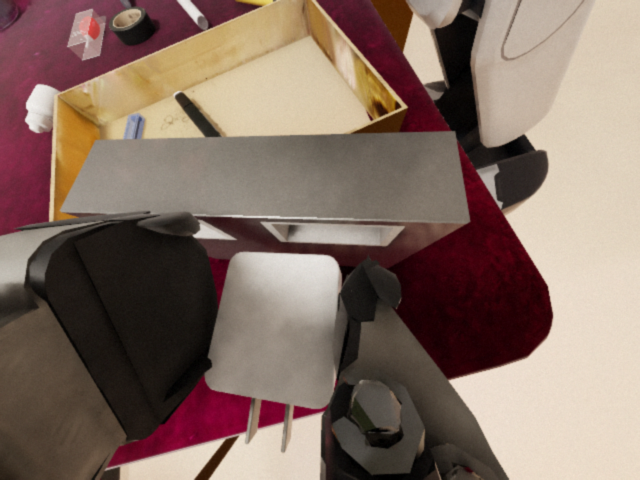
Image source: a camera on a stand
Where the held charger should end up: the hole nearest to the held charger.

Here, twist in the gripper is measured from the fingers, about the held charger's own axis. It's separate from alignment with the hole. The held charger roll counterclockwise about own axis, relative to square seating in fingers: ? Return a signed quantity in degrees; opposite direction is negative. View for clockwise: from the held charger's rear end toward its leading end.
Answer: 2.7

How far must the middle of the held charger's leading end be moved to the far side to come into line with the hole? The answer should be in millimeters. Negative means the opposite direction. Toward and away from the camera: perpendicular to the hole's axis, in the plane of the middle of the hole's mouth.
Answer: -6

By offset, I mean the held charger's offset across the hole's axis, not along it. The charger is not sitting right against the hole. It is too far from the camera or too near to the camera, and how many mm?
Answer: Too far from the camera, by 6 mm.

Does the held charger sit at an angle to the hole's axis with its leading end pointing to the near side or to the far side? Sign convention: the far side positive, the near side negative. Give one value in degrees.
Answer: 1.1

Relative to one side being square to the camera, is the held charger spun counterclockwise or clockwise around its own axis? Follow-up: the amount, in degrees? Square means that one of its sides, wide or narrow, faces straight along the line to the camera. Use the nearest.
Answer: Counterclockwise, 18.8°

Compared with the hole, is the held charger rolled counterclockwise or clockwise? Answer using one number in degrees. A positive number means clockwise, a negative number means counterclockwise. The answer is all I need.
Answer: -3.4

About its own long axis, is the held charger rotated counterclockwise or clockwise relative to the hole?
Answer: Counterclockwise

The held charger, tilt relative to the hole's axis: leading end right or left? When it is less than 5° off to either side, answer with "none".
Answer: none
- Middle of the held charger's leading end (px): (291, 258)
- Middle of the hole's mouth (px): (330, 235)
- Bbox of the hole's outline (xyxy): [270, 223, 393, 244]
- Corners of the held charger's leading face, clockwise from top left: (235, 250), (334, 254), (338, 265), (260, 261)
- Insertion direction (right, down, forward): [0.07, -0.96, 0.28]
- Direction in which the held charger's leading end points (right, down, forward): [0.08, -0.95, 0.30]
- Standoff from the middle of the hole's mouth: 11 mm
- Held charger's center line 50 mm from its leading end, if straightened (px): (275, 393)
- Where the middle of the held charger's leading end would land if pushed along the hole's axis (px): (293, 236)
